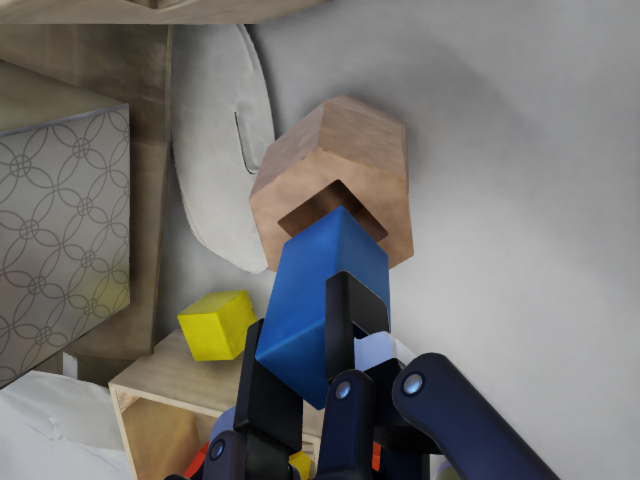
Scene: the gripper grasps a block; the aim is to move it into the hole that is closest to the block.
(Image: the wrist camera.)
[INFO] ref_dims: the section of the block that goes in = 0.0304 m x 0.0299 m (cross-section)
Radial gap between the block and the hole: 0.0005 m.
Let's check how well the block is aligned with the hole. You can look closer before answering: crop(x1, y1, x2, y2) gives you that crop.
crop(220, 150, 430, 360)
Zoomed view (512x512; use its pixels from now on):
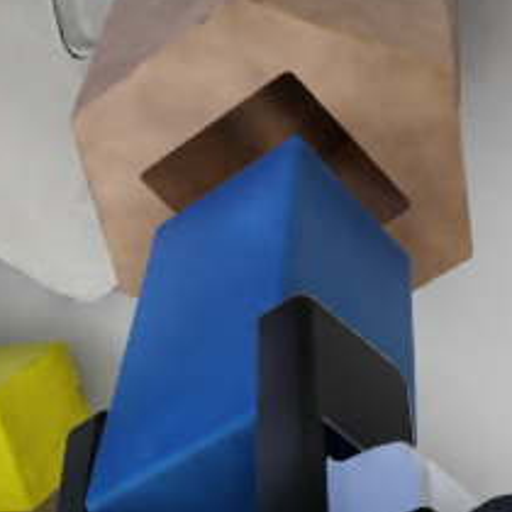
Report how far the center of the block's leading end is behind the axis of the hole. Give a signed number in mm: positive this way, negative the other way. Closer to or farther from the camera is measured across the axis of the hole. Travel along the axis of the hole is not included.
+8.9
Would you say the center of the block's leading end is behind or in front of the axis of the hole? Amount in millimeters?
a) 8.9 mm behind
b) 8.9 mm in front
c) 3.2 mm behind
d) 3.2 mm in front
a
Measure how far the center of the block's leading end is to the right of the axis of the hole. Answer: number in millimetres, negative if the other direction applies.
+1.9
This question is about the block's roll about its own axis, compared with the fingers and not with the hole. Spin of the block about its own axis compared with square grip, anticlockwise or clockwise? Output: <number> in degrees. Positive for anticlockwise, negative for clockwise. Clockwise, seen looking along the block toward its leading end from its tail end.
0.0
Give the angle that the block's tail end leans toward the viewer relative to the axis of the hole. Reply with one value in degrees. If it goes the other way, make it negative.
-0.9
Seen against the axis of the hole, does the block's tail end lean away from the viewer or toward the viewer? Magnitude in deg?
Away, 0.9 degrees
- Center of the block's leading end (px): [283, 243]
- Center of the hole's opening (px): [275, 191]
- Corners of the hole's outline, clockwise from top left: [137, 176], [288, 67], [415, 207], [264, 301]
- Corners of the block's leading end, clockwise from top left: [153, 227], [297, 130], [415, 258], [272, 342]
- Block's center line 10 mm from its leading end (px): [280, 281]
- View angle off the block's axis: 36.3 degrees
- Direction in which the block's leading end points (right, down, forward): [0.08, -0.57, 0.82]
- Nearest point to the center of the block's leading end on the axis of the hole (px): [275, 195]
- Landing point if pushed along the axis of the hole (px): [284, 238]
